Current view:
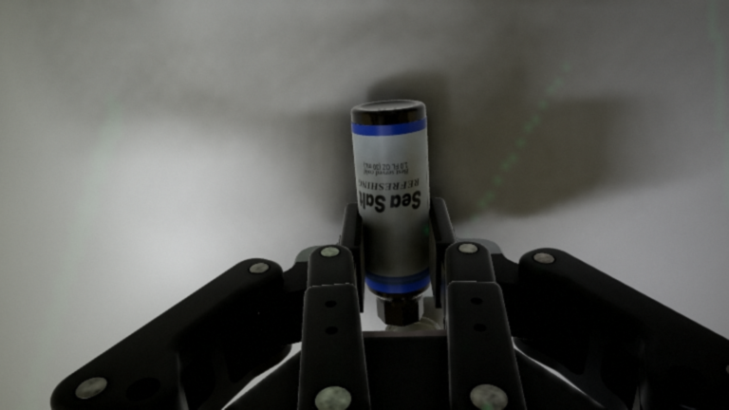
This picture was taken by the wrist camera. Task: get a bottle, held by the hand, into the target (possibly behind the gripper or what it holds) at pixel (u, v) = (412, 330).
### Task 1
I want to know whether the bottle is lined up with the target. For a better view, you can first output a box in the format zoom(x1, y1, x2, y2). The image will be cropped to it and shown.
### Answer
zoom(290, 160, 540, 410)
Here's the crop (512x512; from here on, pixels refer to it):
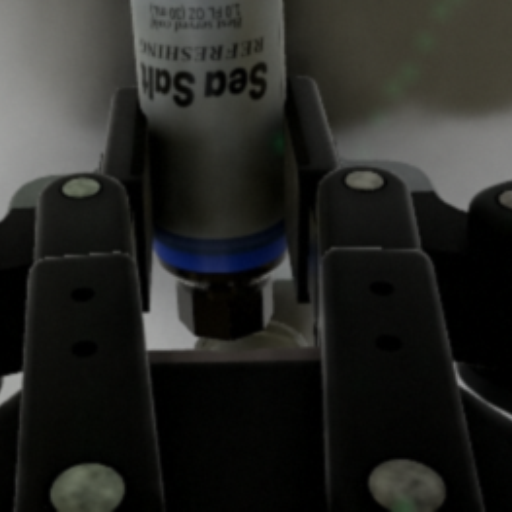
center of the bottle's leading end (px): (225,315)
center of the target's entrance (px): (250,348)
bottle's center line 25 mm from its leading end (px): (217,184)
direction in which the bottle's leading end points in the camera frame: [0.08, 0.94, 0.33]
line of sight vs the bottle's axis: 58°
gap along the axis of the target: 8.2 mm
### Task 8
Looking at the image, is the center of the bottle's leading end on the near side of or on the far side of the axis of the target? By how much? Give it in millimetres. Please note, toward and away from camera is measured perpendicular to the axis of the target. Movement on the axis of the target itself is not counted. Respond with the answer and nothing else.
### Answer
near side, 1.9 mm
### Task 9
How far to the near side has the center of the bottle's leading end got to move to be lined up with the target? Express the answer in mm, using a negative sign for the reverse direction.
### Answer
-1.9
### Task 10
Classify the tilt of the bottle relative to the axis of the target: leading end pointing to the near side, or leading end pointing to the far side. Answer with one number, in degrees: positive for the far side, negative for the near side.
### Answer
0
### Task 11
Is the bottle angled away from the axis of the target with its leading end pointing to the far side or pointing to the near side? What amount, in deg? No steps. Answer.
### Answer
0°
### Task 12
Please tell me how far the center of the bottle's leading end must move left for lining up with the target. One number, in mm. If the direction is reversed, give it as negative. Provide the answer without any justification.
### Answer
-4.0
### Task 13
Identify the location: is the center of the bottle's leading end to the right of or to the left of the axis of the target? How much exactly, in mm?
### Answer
left, 4.0 mm
